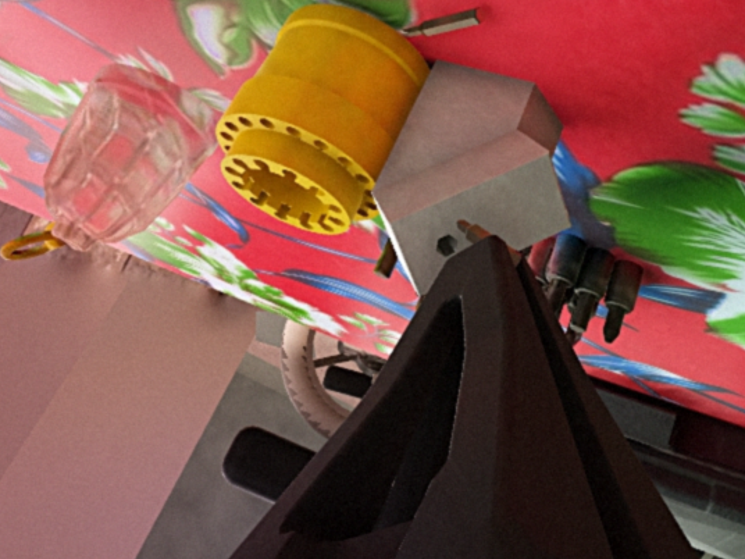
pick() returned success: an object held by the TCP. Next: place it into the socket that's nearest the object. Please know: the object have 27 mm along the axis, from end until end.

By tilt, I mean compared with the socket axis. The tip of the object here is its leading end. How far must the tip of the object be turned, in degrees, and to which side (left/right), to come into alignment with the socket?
6 degrees, right

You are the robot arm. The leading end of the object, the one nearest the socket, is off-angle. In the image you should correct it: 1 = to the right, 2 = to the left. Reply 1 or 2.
1

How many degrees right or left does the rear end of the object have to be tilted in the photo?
6° left.

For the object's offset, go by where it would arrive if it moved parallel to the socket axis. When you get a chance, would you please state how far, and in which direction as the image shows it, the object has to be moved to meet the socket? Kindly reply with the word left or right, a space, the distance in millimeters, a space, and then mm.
left 1 mm

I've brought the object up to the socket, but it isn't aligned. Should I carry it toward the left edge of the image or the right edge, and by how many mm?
The left edge, 1 mm

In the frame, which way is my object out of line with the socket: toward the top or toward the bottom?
top

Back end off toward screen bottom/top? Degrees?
Toward screen top, 4°

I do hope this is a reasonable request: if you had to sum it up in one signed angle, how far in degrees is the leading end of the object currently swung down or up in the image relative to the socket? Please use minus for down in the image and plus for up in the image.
-4°
